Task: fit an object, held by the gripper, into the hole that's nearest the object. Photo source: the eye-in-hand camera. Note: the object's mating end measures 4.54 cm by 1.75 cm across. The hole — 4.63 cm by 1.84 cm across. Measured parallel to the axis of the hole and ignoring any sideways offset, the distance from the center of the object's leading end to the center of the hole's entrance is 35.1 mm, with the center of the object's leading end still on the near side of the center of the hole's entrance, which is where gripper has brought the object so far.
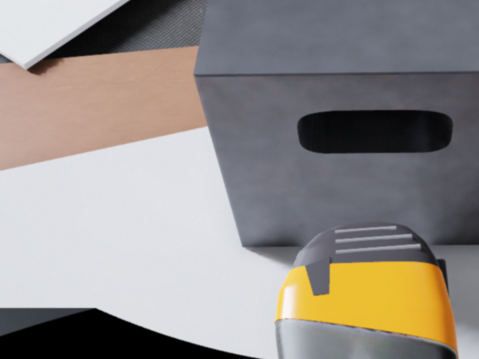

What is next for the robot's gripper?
Turn the object 8° clockwise, as seen from its rear end. Move the object 3 mm right and 4 mm toward the camera. Then slide it straight in.
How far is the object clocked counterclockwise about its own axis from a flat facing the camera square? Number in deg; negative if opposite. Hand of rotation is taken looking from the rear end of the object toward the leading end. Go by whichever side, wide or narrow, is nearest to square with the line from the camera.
9
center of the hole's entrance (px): (375, 132)
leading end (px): (364, 235)
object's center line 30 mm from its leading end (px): (365, 330)
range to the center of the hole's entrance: 21.7 cm
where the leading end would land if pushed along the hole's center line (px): (364, 141)
